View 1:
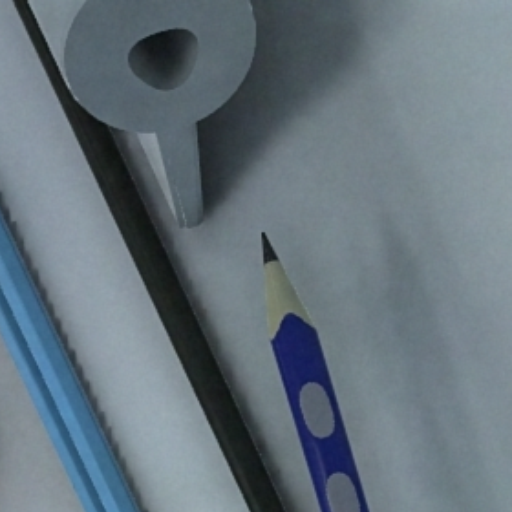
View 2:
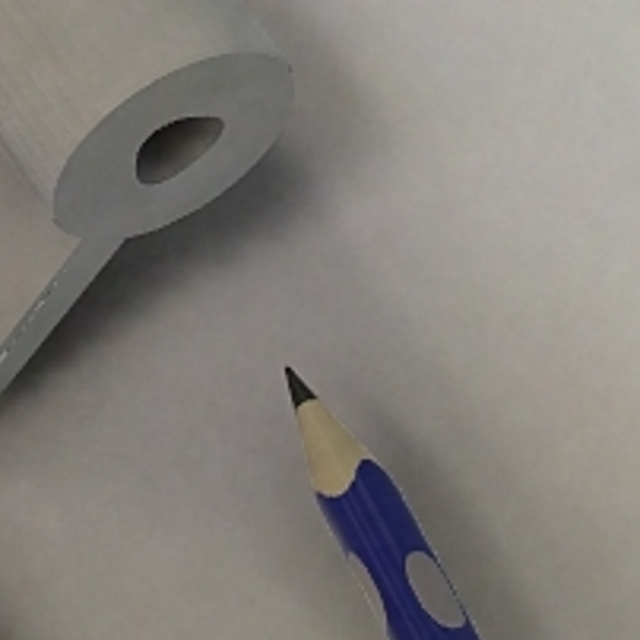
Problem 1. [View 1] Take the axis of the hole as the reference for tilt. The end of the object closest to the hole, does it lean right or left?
It leans right.

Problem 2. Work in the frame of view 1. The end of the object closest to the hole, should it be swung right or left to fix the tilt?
It should be swung left.

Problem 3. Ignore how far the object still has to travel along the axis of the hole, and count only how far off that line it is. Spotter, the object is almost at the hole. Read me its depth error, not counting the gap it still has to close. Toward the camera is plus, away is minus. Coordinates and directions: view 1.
-8 mm

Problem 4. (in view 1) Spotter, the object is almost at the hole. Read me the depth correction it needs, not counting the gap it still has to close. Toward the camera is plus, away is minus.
+8 mm

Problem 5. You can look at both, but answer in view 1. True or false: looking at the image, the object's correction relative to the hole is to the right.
False
